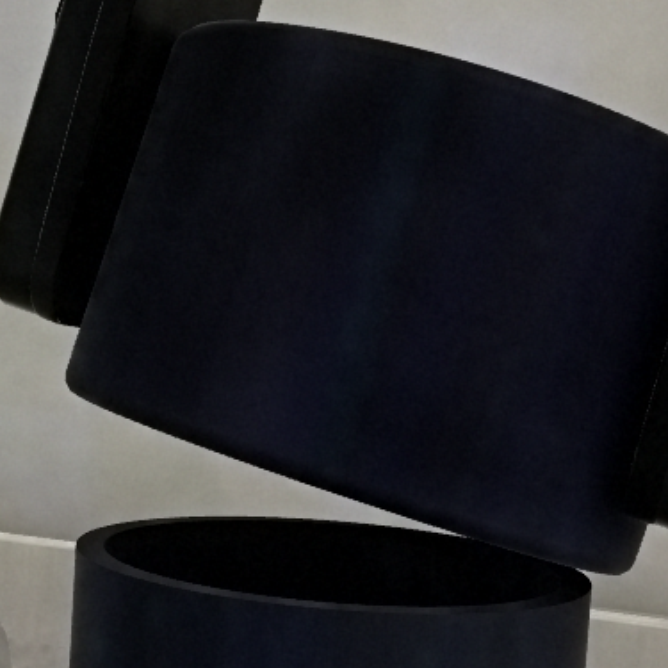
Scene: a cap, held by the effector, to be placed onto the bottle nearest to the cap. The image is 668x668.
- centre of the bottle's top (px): [327, 557]
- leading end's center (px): [336, 479]
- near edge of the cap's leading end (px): [342, 497]
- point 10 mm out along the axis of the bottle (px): [336, 419]
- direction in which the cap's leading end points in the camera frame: [-0.31, 0.95, 0.03]
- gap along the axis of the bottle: 5.5 mm
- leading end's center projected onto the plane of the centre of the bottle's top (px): [331, 554]
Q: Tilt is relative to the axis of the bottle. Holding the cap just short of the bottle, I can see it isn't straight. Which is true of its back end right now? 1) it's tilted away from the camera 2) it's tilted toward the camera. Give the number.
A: 1
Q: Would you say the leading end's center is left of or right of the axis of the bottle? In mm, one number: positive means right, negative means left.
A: 0.2
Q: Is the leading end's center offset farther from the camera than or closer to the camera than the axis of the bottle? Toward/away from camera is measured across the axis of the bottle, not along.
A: farther
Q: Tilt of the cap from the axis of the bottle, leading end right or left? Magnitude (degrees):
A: 15° left
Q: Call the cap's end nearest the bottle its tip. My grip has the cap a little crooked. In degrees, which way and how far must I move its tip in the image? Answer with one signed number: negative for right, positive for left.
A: -15°
